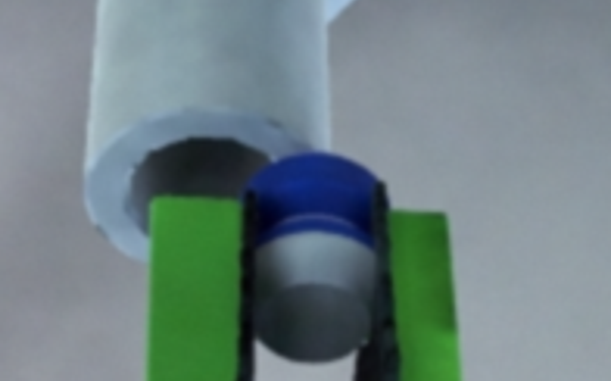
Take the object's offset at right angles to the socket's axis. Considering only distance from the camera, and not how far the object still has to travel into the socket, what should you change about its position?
Move it farther from the camera

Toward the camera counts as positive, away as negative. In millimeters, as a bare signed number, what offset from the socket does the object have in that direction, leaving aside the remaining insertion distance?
5

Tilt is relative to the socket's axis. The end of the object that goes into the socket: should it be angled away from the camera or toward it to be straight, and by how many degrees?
Toward the camera, 4°

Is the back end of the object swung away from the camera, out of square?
No

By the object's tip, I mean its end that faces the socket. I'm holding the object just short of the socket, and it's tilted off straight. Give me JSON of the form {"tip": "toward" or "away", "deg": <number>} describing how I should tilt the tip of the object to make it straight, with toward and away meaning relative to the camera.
{"tip": "toward", "deg": 4}

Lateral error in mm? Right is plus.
9 mm

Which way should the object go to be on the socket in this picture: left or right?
left

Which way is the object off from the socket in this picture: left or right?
right
